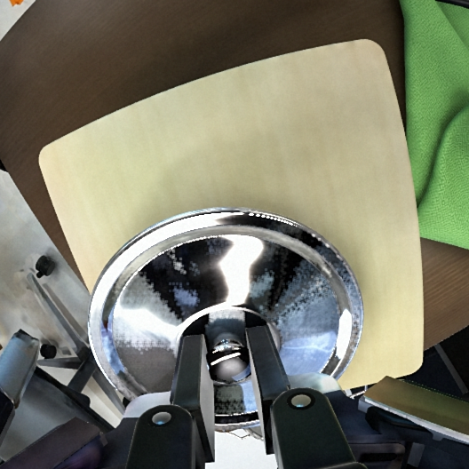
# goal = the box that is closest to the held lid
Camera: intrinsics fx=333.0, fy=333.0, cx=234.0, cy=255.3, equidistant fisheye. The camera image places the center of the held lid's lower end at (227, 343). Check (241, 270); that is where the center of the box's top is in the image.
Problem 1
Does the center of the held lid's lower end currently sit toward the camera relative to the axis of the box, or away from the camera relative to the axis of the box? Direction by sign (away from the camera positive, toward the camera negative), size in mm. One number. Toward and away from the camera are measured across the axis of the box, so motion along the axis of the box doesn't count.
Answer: +15
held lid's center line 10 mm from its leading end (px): (229, 362)
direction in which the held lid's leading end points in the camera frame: [-0.07, -0.42, 0.91]
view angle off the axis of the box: 24°
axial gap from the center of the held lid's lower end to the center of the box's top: 28 mm
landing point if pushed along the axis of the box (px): (236, 303)
